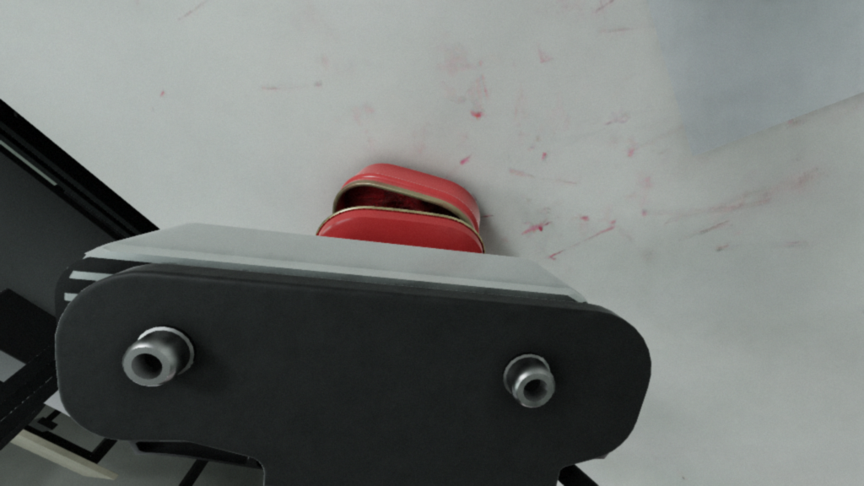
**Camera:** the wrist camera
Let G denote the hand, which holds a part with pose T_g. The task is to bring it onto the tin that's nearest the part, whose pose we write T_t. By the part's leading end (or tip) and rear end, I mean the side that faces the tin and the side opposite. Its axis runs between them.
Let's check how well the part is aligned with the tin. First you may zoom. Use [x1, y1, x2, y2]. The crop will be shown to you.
[190, 100, 550, 460]
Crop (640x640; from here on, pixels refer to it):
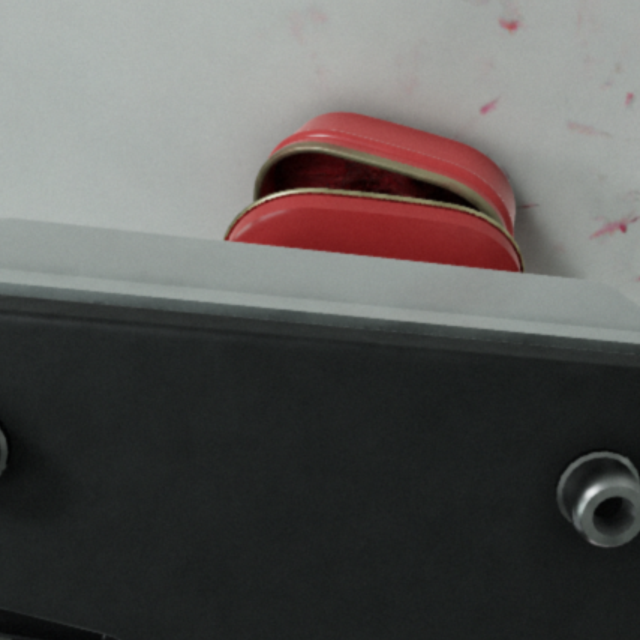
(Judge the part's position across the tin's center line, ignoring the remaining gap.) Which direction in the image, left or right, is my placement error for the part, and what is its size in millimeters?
Right, 6 mm
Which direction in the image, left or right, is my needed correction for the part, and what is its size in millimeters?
Left, 6 mm
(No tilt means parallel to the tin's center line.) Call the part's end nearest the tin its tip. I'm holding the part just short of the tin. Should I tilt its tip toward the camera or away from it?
Toward the camera.
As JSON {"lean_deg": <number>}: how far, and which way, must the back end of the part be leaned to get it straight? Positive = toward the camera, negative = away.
{"lean_deg": -7}
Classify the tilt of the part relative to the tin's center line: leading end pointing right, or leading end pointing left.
left
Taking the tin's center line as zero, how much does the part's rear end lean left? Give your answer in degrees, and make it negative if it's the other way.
-15
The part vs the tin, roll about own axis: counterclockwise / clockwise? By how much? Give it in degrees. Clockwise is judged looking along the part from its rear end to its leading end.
0°
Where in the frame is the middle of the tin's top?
(365, 321)
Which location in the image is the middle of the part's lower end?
(363, 367)
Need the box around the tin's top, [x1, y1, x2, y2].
[252, 149, 506, 440]
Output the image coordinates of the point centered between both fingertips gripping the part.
(370, 305)
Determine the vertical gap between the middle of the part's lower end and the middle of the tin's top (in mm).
19
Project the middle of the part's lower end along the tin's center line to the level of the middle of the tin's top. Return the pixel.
(381, 325)
